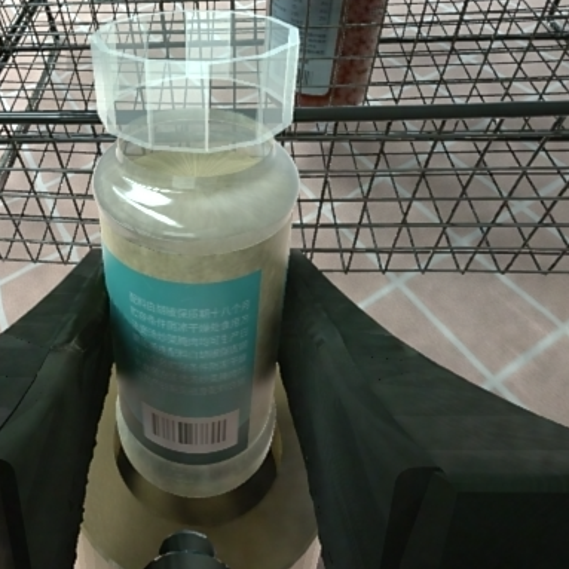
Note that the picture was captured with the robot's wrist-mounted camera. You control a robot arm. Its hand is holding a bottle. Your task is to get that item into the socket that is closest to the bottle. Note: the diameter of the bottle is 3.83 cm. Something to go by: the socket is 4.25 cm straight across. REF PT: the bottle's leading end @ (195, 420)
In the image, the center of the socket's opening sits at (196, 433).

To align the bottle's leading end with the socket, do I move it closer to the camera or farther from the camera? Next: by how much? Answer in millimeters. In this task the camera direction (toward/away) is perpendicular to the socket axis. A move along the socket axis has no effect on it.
0 mm

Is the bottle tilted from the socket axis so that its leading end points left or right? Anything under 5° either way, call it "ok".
ok

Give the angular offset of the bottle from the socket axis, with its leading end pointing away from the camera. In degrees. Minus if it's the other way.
3

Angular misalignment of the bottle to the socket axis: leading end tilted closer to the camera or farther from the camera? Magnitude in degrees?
farther, 3°

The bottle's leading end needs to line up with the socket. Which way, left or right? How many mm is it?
right, 1 mm
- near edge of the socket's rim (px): (194, 525)
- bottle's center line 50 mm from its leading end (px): (195, 265)
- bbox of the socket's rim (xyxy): [113, 366, 281, 525]
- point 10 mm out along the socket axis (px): (197, 406)
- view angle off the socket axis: 35°
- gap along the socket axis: 5 mm
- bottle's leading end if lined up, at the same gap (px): (197, 419)
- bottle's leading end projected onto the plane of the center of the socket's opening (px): (194, 434)
